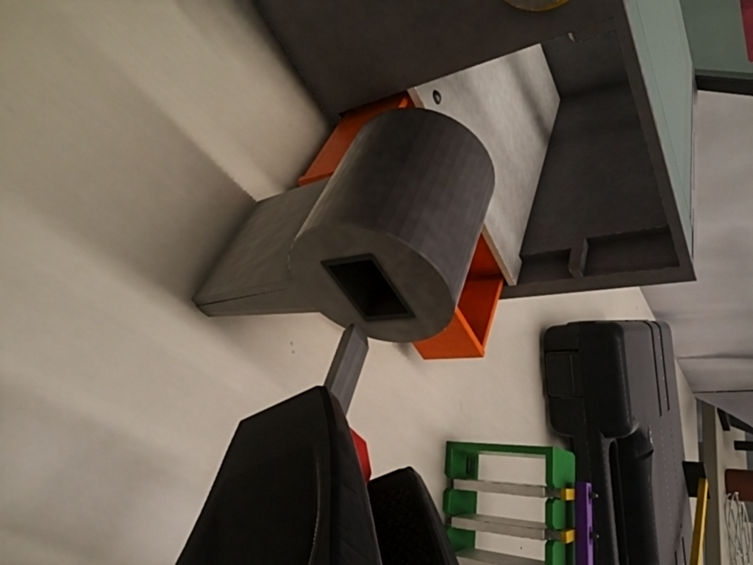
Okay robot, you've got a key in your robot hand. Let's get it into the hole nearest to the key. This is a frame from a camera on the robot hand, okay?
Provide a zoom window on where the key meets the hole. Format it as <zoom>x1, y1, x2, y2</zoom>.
<zoom>230, 210, 460, 440</zoom>
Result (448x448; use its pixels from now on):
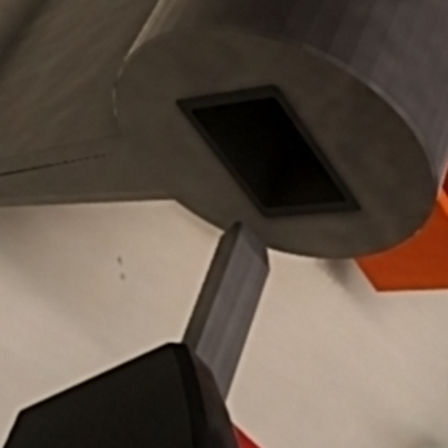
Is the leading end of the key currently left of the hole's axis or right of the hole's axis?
Right
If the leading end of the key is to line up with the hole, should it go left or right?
Left
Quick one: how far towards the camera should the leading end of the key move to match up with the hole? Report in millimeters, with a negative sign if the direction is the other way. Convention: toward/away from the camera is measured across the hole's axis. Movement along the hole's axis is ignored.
0.3
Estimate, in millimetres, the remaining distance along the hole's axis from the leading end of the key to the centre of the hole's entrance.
12.2 mm
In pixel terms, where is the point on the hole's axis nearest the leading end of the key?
[237, 227]
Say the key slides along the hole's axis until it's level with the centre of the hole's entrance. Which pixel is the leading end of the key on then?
[283, 163]
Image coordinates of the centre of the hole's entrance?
[269, 156]
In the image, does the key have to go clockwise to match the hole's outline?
Yes.
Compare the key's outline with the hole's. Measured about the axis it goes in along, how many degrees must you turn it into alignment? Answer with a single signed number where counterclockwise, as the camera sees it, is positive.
-2 degrees
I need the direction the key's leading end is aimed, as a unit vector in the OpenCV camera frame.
[0.27, -0.75, 0.60]
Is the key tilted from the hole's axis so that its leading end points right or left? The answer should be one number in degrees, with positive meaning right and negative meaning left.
-3
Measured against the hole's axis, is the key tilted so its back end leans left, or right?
Right
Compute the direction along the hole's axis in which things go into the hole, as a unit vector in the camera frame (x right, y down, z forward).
[0.32, -0.73, 0.60]
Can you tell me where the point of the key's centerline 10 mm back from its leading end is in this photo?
[228, 300]
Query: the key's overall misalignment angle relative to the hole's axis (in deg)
3
